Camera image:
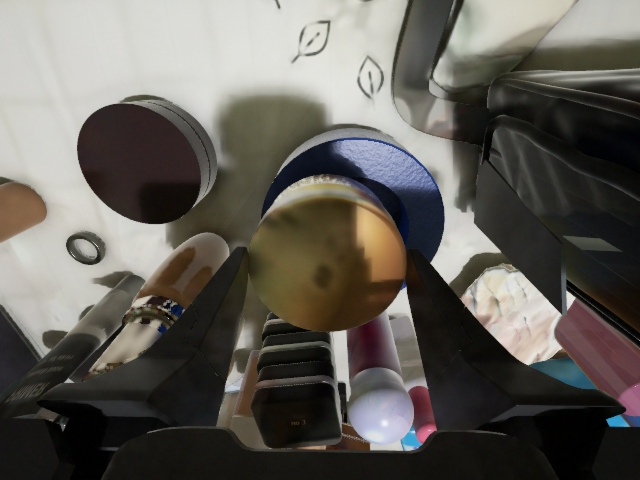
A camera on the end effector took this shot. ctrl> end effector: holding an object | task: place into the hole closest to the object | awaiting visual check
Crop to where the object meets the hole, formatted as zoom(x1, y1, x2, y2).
zoom(190, 100, 470, 380)
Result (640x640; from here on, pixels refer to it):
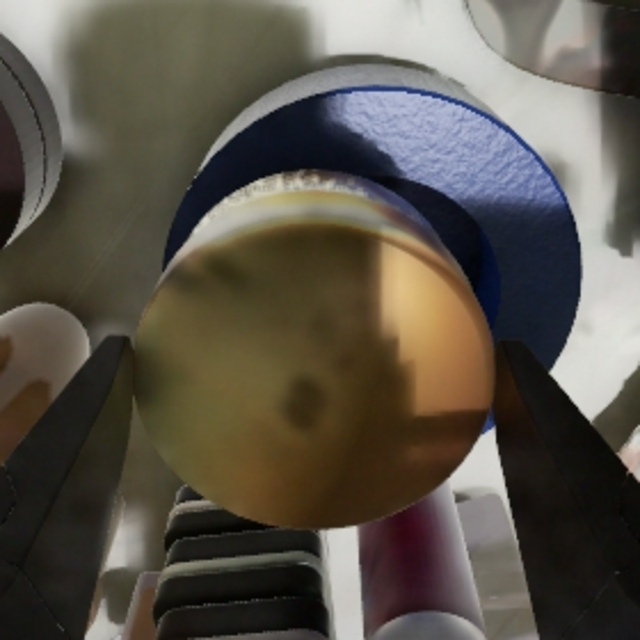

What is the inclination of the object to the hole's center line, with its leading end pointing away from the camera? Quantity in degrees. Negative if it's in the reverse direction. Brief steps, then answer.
If it were straight, the object would be seen about 26° from end-on
It's seen about 24° from end-on
Its tail end leans 26 - 24 = 2° towards the camera, so its leading end points away from the camera
=> 2

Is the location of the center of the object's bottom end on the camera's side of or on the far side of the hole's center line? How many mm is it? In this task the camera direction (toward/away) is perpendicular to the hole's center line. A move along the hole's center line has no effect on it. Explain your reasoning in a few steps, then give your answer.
Leading end at (313, 308), hole at (369, 301)
Gap along the axis ≈ 24.8 mm
Pushed straight in, it lands at (314, 268)
Its miss has a component of 37.1 px towards the camera
Scale that way ≈ 3.31 px/mm
Offset = 37.1 / 3.31 = 11.2 mm
=> Camera's side, 11.2 mm

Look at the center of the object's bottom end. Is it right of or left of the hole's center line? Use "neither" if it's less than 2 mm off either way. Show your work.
Leading end at (313, 308), hole at (369, 301)
Gap along the axis ≈ 24.8 mm
Pushed straight in, it lands at (314, 268)
Its miss has a component of 52.8 px left
Scale that way ≈ 3.64 px/mm
Offset = 52.8 / 3.64 = 14.5 mm
=> Left

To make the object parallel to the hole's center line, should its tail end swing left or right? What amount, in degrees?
0°

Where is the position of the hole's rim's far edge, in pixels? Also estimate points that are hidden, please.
(373, 409)

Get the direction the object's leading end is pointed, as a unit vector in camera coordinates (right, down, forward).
[0.02, -0.43, 0.90]

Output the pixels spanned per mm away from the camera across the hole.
3.2

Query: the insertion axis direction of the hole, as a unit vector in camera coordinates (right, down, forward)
[0.03, -0.46, 0.89]

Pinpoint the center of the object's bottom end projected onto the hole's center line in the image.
(375, 345)
